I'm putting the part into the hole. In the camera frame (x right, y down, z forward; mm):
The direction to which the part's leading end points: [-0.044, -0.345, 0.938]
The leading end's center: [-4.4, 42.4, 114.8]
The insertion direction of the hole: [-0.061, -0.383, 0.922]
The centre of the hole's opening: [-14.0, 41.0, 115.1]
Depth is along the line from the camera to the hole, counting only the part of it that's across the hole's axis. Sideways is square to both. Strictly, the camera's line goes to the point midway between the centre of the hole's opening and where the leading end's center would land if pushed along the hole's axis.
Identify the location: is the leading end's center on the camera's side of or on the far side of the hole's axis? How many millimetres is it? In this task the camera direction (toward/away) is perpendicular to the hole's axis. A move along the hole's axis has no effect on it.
0.7 mm to the far side
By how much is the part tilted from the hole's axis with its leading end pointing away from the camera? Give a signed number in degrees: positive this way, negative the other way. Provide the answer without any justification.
2
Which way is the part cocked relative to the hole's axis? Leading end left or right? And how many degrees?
1 deg right
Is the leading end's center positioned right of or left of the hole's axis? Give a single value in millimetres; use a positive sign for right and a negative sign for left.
9.6
